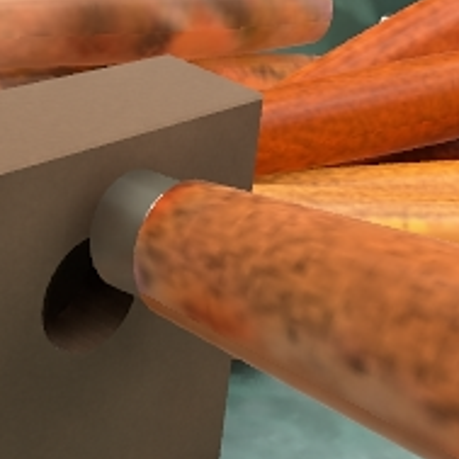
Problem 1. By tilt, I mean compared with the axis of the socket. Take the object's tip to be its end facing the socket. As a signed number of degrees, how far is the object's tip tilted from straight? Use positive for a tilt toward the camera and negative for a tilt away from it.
-4°
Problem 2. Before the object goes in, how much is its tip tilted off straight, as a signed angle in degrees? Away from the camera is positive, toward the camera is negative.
+4°
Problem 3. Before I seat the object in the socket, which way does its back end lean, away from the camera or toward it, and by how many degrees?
Toward the camera, by 4 degrees.
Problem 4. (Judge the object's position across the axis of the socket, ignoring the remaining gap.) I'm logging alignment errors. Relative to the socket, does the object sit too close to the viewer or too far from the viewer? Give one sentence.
It sits too close to the viewer.
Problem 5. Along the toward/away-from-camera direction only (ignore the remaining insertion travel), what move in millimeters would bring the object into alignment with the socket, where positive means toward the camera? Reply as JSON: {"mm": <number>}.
{"mm": -2}
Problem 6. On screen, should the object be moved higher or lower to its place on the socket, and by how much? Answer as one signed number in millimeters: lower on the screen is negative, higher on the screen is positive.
-11 mm
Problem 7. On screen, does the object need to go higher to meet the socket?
No
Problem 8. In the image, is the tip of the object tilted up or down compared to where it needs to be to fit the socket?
down
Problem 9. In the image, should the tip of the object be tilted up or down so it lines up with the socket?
up
